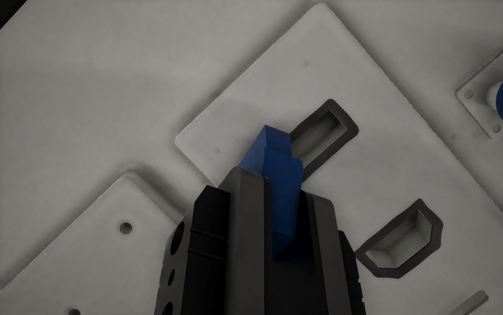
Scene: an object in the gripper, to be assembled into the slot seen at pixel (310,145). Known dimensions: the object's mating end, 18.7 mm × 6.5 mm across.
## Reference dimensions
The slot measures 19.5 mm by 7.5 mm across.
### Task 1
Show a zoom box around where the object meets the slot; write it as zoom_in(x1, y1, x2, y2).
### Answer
zoom_in(80, 0, 370, 290)
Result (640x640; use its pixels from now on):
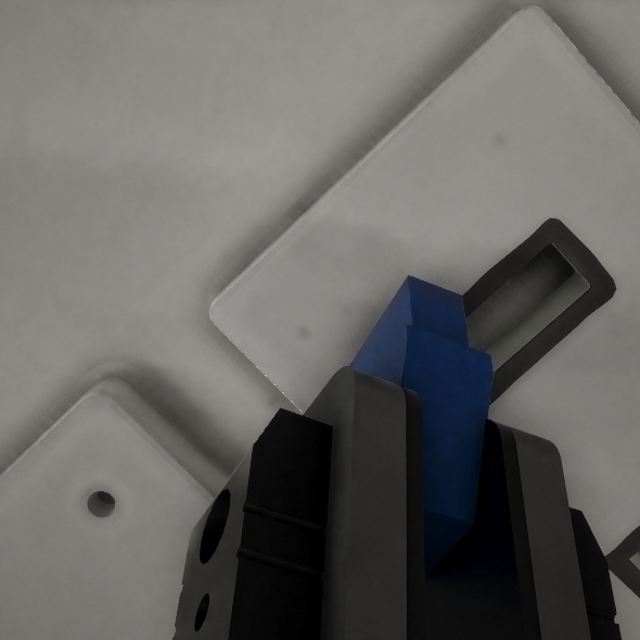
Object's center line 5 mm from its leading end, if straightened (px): [396, 355]
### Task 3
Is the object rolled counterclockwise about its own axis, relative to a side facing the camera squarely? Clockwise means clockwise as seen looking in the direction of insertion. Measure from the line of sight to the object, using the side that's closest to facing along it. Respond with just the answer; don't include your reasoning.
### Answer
No
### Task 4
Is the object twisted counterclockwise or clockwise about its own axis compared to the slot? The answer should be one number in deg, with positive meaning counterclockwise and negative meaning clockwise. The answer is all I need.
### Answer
21
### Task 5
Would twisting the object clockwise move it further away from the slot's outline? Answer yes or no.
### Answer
No
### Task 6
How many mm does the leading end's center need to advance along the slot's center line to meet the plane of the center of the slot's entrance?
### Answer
Hard to tell when looking along the axis: roughly 0 to 10 mm. A look from the side would help.
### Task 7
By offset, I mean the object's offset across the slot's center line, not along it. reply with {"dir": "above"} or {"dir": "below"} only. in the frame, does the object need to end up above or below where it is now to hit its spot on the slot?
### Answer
{"dir": "above"}
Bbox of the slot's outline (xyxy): [424, 239, 594, 399]
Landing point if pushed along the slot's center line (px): [394, 330]
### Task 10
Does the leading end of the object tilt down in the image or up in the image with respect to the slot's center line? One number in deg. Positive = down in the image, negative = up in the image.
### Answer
-29
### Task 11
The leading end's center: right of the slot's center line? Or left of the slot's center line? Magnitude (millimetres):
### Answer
Left, 13.2 mm
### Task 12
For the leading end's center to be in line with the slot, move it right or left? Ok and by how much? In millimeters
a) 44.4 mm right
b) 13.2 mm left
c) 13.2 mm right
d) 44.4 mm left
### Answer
c
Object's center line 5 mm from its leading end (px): [397, 376]
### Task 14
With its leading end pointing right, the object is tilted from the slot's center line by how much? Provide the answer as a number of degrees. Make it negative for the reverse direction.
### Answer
-1
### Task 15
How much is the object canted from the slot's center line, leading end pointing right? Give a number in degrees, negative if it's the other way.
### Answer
-1
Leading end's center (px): [395, 344]
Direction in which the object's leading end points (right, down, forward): [-0.02, -0.68, 0.73]
